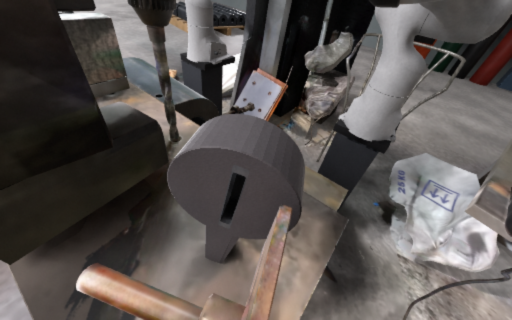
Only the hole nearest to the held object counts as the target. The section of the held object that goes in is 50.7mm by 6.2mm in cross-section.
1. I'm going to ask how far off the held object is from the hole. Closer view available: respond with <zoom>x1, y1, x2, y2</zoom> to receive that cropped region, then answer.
<zoom>200, 120, 400, 320</zoom>
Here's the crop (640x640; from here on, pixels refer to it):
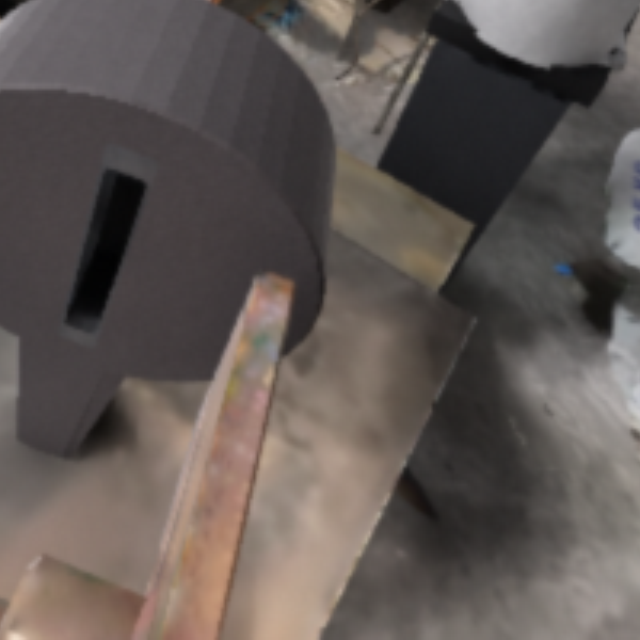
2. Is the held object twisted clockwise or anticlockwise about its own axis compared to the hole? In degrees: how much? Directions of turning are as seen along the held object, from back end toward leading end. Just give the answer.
anticlockwise, 5 degrees
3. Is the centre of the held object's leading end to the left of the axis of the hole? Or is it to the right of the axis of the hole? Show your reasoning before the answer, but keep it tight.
Leading end at [241, 355], hole at [99, 263]
Gap along the axis ≈ 9.9 mm
Pushed straight in, it lands at [249, 307]
Its miss has a component of 156.5 px to the right
Scale that way ≈ 5.37 px/mm
Offset = 156.5 / 5.37 = 29.1 mm
Final answer: right
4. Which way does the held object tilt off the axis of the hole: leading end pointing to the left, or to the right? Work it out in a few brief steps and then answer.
Leading end at [241, 355]
30 mm back along its center line: [194, 539]
If it were straight, that would be at [206, 544]
The difference has a component of 13.1 px to the left
At about 7.19 px/mm, that's 13.1 / 7.19 = 1.8 mm
Its back end leans asin(1.8 / 30) = 3° that way, so its leading end points to the right
Final answer: right
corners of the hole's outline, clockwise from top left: [105, 166], [148, 182], [95, 335], [63, 324]
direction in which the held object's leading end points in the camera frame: [0.29, -0.60, 0.74]
